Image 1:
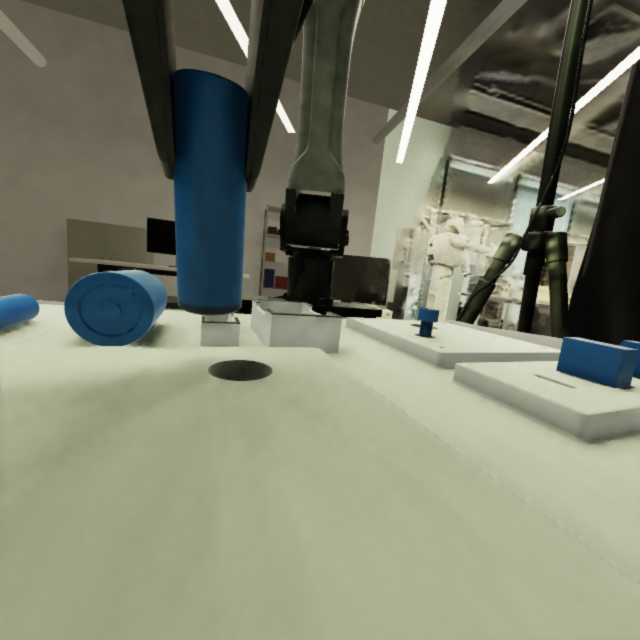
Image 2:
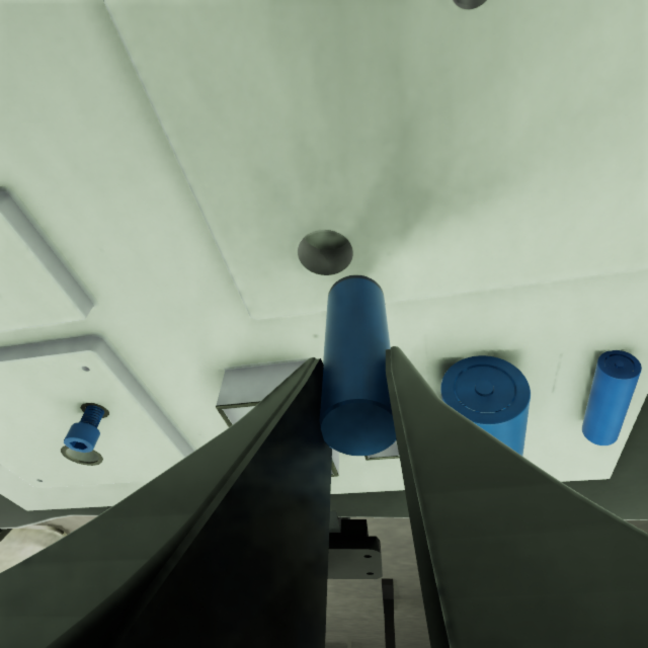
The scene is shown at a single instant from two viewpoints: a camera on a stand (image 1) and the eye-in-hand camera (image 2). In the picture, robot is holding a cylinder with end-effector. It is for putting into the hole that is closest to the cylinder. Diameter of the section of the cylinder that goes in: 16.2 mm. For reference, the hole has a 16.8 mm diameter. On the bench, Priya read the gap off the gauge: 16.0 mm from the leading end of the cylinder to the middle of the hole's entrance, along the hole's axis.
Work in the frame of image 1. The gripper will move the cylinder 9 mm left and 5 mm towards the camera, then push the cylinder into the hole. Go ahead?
Not yet. That move goes the wrong way. Swing the cylinder's rear end 10° away from the camera, pivoting on its leading end. Move the cylinder 9 mm right and 5 mm towards the camera. Then guide it straight in.
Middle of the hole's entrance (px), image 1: [241, 369]
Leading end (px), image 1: [210, 306]
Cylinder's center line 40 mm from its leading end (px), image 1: [212, 138]
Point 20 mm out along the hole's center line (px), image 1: [246, 296]
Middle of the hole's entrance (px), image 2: [325, 253]
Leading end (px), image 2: [355, 298]
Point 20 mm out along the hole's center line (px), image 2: [321, 297]
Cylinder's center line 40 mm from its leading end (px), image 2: [357, 396]
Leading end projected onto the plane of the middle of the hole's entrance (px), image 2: [355, 264]
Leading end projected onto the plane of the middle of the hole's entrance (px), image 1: [208, 362]
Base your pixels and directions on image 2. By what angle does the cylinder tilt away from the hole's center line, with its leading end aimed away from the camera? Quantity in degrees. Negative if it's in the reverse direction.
10
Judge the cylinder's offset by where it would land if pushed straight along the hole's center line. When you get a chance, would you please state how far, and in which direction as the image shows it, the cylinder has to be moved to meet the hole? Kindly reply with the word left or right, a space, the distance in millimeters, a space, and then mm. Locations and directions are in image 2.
left 10 mm
